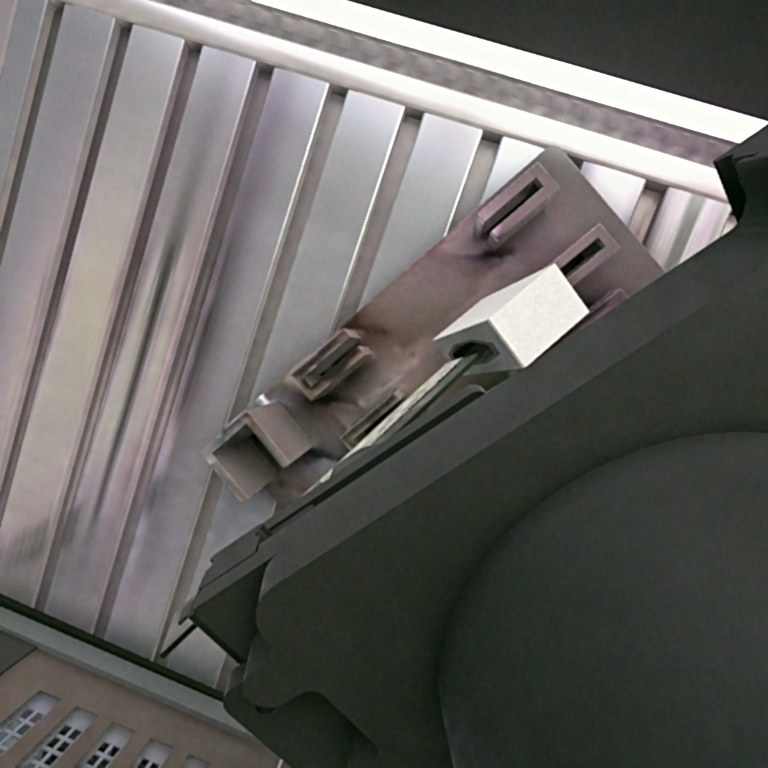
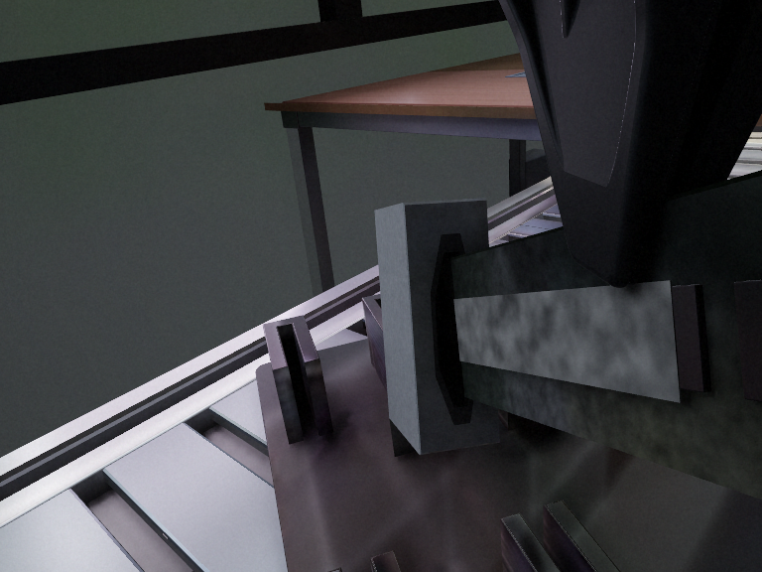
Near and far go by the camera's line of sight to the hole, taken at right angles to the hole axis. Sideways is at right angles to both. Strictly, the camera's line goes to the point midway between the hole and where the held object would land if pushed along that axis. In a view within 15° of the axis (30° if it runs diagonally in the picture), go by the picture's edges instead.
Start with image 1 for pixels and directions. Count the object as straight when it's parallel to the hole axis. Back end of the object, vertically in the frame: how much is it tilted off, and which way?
2.7°, down

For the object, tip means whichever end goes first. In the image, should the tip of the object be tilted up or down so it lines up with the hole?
down

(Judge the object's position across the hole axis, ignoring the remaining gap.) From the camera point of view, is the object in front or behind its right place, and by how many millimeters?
In front, 2 mm

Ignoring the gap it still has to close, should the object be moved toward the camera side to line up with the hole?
No

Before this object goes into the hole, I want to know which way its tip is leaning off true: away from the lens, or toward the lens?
Away from the lens
